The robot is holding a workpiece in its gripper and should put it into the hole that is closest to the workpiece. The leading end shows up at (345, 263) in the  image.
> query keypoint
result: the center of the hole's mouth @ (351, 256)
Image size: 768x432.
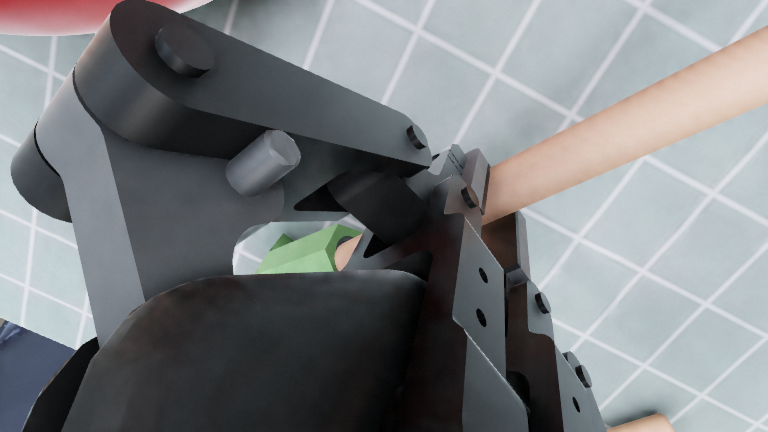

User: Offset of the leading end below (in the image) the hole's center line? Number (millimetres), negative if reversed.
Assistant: 2
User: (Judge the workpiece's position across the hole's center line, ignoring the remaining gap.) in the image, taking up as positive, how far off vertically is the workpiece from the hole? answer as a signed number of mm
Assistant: -2 mm
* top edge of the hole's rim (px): (346, 239)
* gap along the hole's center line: 5 mm
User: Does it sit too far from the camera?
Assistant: No.
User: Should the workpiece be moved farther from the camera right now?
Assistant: Yes
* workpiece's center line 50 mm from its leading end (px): (448, 215)
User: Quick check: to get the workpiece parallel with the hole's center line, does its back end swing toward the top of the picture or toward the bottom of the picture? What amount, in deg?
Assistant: down, 5 degrees
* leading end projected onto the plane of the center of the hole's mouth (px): (337, 266)
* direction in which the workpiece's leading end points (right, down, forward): [-0.73, 0.38, 0.56]
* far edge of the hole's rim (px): (363, 253)
